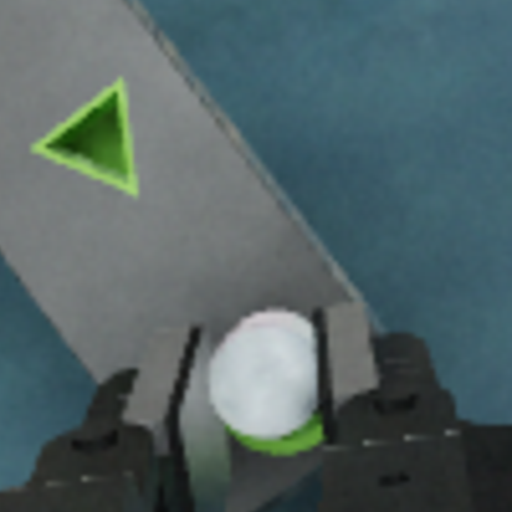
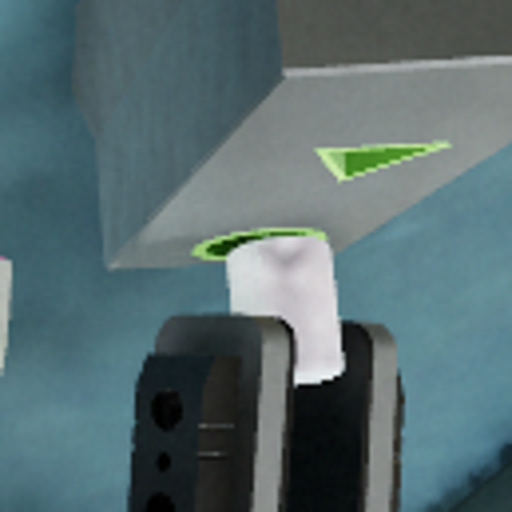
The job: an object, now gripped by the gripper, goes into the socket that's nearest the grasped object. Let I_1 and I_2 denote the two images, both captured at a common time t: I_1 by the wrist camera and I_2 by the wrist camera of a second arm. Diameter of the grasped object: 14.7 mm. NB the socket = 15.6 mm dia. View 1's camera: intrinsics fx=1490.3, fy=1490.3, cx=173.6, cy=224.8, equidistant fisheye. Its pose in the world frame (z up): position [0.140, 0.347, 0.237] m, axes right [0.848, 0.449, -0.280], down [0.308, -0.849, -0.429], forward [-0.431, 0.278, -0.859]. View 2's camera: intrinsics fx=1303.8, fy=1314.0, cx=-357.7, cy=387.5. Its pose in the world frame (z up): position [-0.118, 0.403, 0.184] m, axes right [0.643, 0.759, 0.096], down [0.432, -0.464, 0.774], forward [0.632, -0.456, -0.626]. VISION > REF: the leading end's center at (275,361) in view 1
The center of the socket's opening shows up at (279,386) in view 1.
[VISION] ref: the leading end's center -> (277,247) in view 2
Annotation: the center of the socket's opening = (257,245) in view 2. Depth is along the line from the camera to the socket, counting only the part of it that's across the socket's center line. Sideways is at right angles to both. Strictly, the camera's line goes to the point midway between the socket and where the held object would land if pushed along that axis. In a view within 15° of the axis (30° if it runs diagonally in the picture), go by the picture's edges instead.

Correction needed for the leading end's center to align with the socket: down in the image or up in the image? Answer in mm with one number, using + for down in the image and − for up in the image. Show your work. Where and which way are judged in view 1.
Leading end at (275,361), socket at (279,386)
Gap along the axis ≈ 1.3 mm
Pushed straight in, it lands at (276,360)
Its miss has a component of 25.6 px up in the image
Scale that way ≈ 6.98 px/mm
Offset = 25.6 / 6.98 = 3.7 mm
Answer: 3.7
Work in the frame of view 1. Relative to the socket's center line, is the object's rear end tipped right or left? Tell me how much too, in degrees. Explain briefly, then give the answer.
Leading end at (275,361)
20 mm back along its center line: (265,381)
If it were straight, that would be at (267,384)
The difference has a component of 2.1 px left
At about 7.85 px/mm, that's 2.1 / 7.85 = 0.3 mm
Its rear end leans asin(0.3 / 20) = 1° that way, so its leading end points right
Answer: 1° left
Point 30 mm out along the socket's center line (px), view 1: (267,425)
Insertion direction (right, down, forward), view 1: [0.12, -0.05, 0.99]
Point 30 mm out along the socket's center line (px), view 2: (274,430)
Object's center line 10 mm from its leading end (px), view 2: (283,308)
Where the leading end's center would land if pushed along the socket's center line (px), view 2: (276,239)
